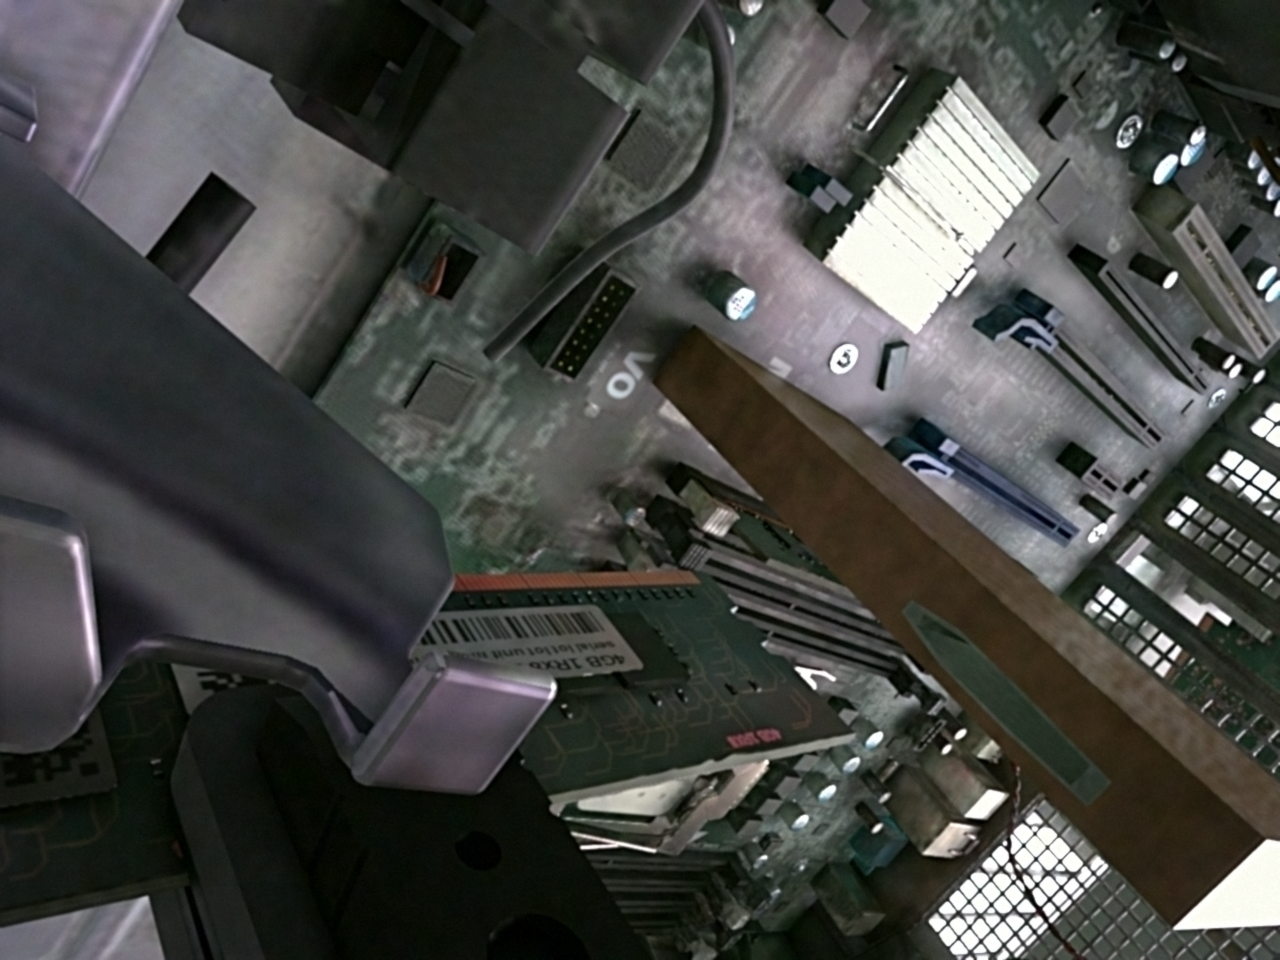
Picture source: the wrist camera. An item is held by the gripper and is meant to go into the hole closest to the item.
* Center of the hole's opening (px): x=993, y=691
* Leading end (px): x=772, y=650
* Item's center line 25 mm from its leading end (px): x=625, y=665
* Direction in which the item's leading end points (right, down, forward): [0.74, 0.05, 0.67]
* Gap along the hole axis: 36.3 mm
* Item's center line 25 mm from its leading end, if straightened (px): x=639, y=610
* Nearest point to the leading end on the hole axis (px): x=859, y=646
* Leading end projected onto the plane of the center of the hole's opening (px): x=913, y=691
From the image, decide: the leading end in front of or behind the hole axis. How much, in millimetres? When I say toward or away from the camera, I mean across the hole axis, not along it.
12.1 mm behind
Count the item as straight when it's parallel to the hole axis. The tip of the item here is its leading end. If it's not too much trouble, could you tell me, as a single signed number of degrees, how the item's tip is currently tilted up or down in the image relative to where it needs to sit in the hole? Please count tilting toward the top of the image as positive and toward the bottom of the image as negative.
+14°
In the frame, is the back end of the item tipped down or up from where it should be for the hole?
down
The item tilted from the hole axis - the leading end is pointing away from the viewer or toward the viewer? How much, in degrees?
1° toward
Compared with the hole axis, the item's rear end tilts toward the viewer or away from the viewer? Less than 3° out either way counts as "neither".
neither
